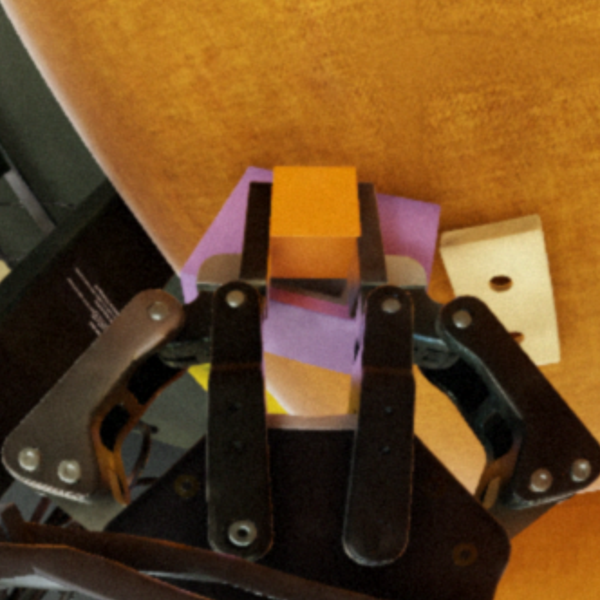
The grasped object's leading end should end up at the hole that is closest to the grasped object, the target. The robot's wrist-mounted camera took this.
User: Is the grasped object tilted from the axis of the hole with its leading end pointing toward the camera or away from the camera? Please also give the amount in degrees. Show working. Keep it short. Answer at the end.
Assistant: If it were straight, the grasped object would be seen about 43° from end-on
It's seen about 31° from end-on
Its tail end leans 43 - 31 = 12° toward the camera, so its leading end points away from the camera
So: away, 12 degrees
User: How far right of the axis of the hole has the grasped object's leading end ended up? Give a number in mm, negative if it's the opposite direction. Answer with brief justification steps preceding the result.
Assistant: Leading end at (311, 244), hole at (310, 256)
Gap along the axis ≈ 5.4 mm
Pushed straight in, it lands at (311, 255)
Its miss has a component of 0.5 px right
Scale that way ≈ 2.99 px/mm
Offset = 0.5 / 2.99 = 0.2 mm
So: 0.2
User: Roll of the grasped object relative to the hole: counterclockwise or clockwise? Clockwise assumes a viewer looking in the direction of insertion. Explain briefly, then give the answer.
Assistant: Across its leading end, its midline runs from (273, 244) to (349, 244)
Matched to the hole, that would run from (275, 234) to (348, 254)
So it's rolled about 17° counterclockwise
So: counterclockwise
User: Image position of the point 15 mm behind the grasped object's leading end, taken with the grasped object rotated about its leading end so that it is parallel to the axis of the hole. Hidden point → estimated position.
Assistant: (314, 211)
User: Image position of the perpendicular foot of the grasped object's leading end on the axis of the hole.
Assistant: (311, 245)
